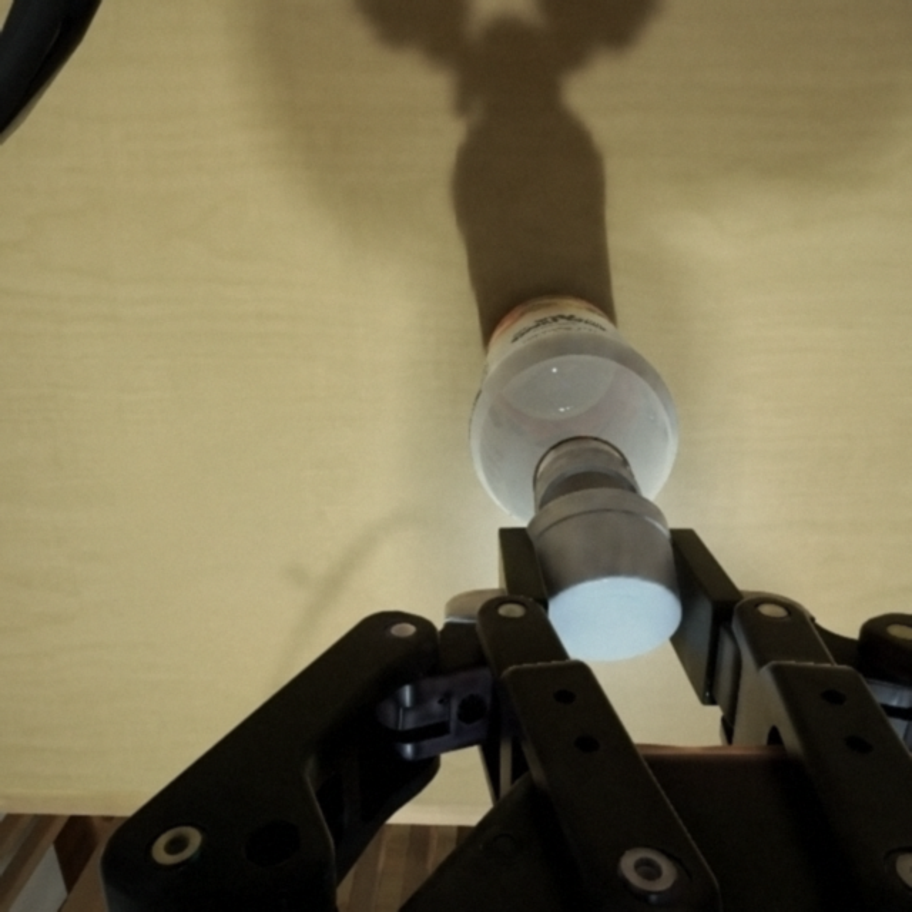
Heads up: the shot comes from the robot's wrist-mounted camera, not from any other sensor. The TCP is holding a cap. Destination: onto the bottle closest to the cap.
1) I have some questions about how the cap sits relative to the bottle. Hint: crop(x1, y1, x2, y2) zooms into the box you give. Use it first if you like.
crop(490, 390, 720, 620)
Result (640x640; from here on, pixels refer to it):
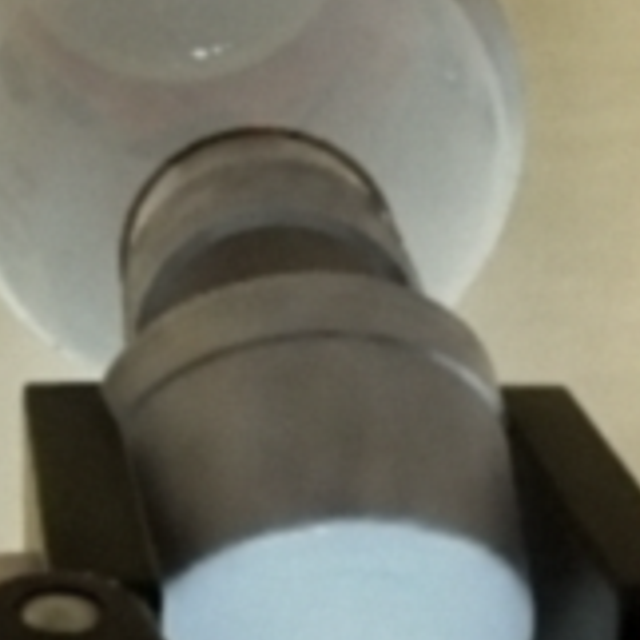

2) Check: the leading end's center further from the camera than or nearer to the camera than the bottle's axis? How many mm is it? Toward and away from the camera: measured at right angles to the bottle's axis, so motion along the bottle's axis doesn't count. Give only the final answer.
0.9 mm further

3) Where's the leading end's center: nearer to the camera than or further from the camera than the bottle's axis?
further

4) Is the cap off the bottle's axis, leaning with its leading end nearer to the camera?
yes

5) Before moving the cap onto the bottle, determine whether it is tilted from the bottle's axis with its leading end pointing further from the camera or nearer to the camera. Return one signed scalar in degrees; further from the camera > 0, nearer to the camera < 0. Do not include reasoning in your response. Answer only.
-24

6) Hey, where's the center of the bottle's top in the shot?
[277, 341]

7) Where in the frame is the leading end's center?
[292, 412]

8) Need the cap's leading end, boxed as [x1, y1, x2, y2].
[92, 269, 496, 537]

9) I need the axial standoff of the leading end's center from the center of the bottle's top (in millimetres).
12.9

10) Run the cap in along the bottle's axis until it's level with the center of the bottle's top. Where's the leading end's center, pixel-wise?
[277, 351]

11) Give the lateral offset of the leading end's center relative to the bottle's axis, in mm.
0.9
